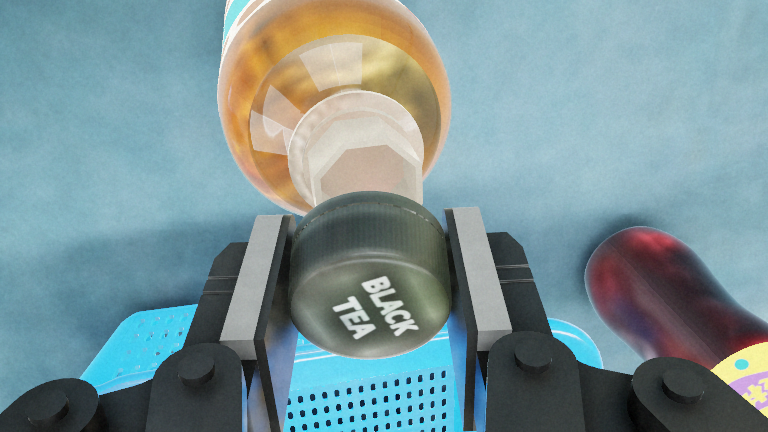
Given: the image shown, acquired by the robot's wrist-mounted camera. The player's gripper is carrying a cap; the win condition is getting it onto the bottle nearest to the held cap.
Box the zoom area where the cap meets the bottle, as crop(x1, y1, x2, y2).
crop(180, 80, 490, 390)
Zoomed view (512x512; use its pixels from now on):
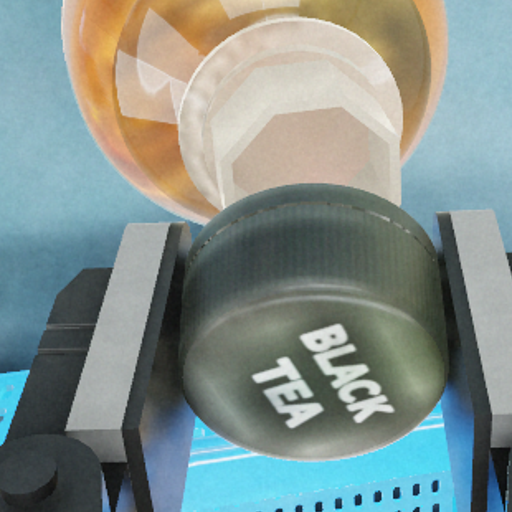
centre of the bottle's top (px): x=313, y=183
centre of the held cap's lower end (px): x=312, y=279
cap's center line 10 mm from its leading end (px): x=313, y=342
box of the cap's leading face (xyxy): [185, 180, 439, 363]
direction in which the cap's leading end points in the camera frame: [-0.03, -0.67, 0.75]
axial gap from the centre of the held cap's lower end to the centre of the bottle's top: 15.0 mm
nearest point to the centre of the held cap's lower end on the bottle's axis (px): x=335, y=239
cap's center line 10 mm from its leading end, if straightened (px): x=327, y=325
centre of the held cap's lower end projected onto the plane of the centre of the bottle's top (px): x=292, y=220
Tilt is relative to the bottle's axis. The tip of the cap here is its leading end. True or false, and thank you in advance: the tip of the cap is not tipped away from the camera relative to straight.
True
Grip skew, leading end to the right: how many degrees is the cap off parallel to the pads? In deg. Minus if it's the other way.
-1
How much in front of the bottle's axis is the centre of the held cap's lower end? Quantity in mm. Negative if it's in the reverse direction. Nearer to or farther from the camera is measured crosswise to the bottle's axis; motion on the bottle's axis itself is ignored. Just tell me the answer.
-4.1
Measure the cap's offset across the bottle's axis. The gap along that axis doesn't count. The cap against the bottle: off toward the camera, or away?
away
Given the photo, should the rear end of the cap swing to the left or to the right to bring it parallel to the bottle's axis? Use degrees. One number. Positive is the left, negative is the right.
-13
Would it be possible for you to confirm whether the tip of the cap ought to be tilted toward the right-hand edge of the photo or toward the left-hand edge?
It ought to be tilted toward the left-hand edge.
